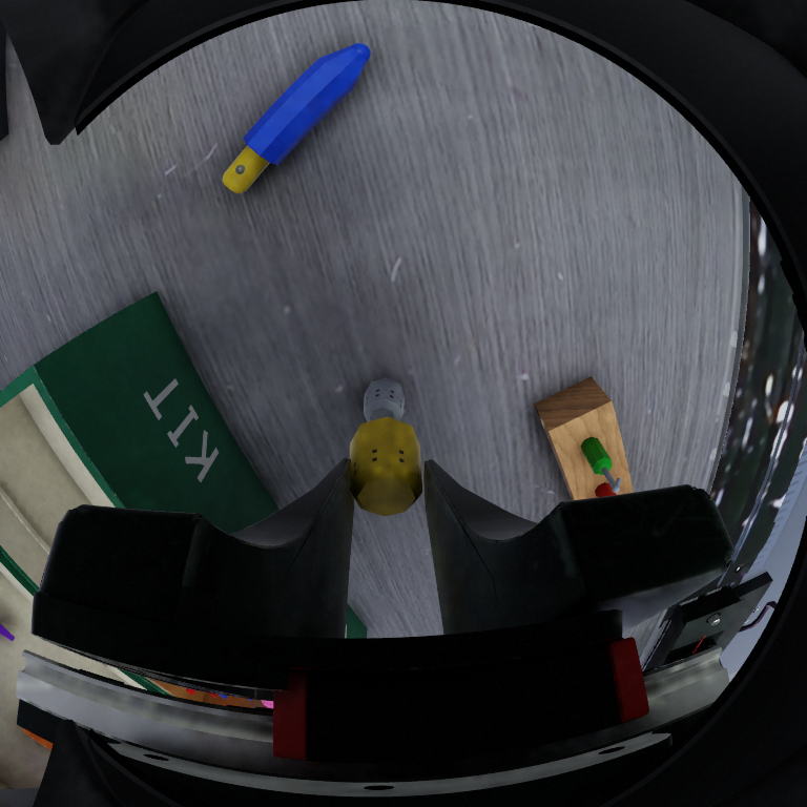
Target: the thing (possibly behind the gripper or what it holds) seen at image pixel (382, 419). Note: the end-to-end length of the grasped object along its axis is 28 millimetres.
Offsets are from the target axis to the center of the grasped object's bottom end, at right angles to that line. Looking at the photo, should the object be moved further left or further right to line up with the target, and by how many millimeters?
Further left, 2 mm
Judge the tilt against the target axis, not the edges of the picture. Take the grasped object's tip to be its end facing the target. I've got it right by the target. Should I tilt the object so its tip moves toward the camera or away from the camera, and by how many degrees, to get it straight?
Tip away from the camera, 5°
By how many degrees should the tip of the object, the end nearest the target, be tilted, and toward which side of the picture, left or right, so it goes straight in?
4° to the right
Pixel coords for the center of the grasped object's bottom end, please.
[385, 444]
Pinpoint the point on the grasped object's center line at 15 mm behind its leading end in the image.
[385, 471]
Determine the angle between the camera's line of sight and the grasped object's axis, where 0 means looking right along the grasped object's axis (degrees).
40
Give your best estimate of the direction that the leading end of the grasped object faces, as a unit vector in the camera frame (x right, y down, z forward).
[-0.05, -0.56, 0.83]
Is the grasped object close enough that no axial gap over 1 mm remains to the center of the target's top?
no
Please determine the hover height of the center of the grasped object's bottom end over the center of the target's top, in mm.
18
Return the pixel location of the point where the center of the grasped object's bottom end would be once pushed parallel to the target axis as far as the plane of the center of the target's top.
[387, 419]
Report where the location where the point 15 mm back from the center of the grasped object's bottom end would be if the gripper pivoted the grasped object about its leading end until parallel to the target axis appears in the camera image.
[383, 468]
